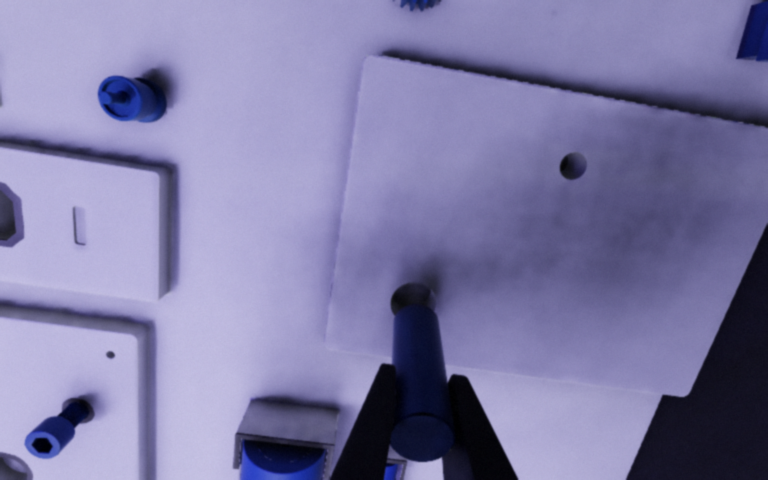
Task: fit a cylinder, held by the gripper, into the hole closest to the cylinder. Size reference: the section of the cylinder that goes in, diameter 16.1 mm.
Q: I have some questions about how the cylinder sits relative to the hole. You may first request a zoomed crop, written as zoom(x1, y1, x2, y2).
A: zoom(330, 210, 560, 440)
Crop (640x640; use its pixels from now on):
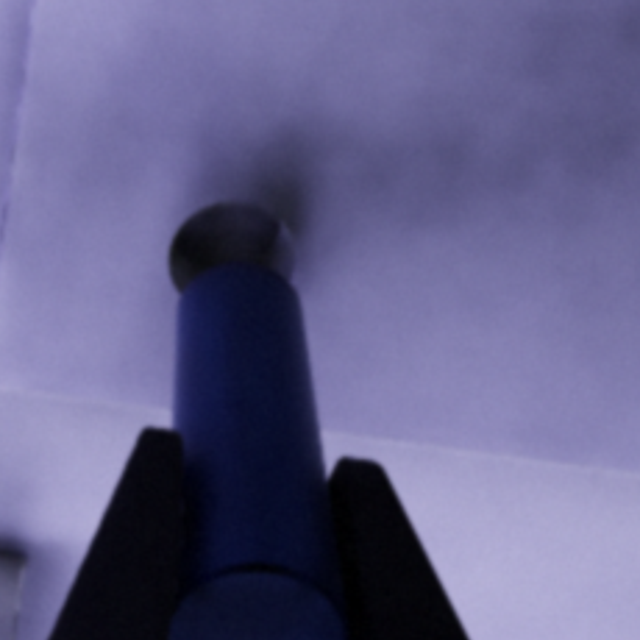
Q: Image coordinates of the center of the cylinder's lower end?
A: (239, 314)
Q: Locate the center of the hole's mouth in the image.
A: (232, 260)
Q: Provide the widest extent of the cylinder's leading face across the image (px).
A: 126 px
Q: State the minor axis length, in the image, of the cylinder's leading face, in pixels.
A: 107 px
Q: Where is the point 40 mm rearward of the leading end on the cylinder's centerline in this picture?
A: (252, 554)
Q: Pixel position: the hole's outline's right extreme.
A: (294, 248)
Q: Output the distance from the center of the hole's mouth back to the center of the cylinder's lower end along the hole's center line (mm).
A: 8.1 mm
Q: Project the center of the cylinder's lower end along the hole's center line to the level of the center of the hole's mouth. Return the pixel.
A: (233, 284)
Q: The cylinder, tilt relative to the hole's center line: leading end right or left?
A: right
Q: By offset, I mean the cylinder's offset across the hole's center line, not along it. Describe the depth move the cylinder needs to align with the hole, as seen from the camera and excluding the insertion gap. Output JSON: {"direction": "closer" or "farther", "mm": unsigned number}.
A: {"direction": "closer", "mm": 3.6}
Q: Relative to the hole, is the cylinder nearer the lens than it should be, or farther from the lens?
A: Farther
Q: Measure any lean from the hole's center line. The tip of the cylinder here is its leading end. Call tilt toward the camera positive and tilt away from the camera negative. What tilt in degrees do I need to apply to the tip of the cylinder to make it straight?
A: -4°
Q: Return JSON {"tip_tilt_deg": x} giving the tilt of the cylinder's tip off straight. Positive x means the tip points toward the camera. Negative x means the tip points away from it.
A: {"tip_tilt_deg": 4}
